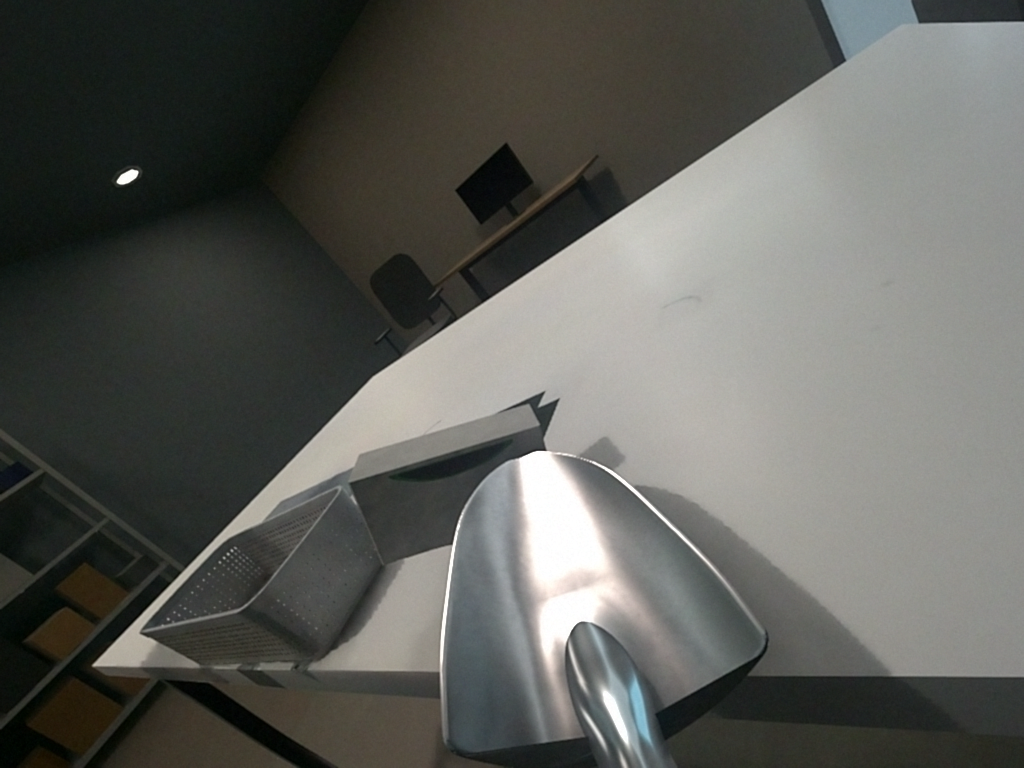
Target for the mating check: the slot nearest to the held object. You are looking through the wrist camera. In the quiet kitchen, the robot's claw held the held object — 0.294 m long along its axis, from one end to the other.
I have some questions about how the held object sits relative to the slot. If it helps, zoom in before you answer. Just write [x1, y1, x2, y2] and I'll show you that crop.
[390, 308, 850, 768]
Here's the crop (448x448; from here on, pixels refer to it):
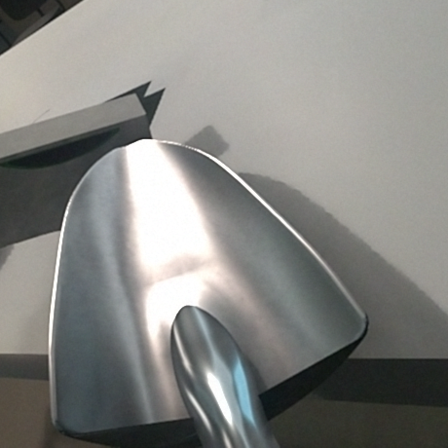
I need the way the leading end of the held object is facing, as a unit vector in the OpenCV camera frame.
[-0.15, -0.30, 0.94]
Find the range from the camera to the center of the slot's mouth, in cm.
23.9 cm
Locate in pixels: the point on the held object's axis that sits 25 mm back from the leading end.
[137, 170]
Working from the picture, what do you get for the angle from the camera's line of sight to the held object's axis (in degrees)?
28
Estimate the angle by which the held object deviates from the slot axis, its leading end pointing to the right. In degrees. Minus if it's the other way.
-1
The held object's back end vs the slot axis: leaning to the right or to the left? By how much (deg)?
1° right
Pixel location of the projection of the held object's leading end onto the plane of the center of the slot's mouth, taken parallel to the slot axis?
[124, 133]
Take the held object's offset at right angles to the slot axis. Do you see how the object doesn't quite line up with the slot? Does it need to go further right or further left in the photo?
It needs to go further left.
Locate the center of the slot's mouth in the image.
[62, 154]
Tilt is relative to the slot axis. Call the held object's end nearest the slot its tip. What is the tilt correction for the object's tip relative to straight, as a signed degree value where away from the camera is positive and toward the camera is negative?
+2°
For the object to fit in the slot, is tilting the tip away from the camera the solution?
Yes
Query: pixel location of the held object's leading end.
[128, 145]
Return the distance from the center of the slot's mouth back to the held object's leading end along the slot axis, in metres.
0.014
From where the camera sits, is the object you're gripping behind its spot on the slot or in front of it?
In front
